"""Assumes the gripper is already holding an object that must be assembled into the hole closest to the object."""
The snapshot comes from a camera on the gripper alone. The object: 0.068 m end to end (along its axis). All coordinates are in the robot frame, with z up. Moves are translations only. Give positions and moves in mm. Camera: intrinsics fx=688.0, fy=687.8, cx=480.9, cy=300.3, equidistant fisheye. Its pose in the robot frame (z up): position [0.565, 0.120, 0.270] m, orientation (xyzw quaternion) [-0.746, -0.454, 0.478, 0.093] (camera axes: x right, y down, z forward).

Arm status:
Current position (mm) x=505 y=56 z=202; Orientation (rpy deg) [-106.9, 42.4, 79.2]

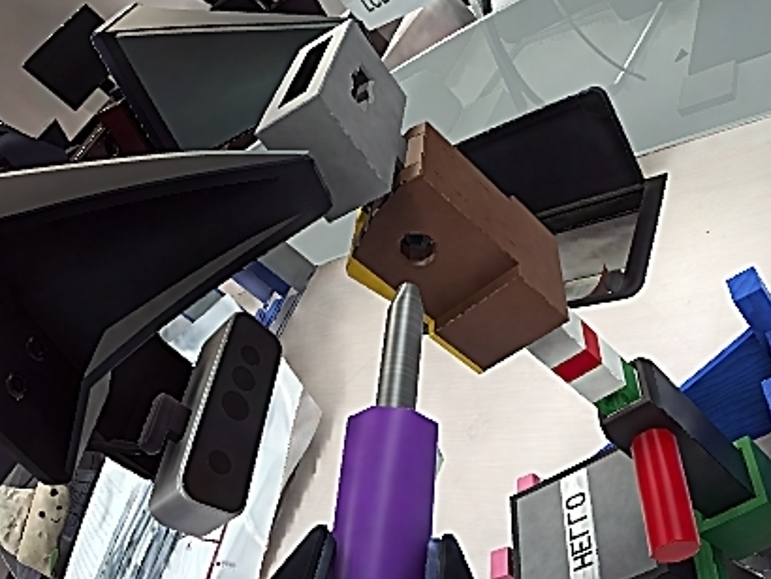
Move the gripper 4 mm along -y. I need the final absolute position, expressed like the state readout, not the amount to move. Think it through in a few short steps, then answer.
Now at x=505 y=56 z=202
Move by x=0 y=-4 z=0
x: 505 + 0 = 505
y: 56 - 4 = 52
z: 202 + 0 = 202
Final answer: x=505 y=52 z=202
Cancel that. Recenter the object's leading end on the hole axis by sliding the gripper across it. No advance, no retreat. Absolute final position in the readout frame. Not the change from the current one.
x=505 y=53 z=198
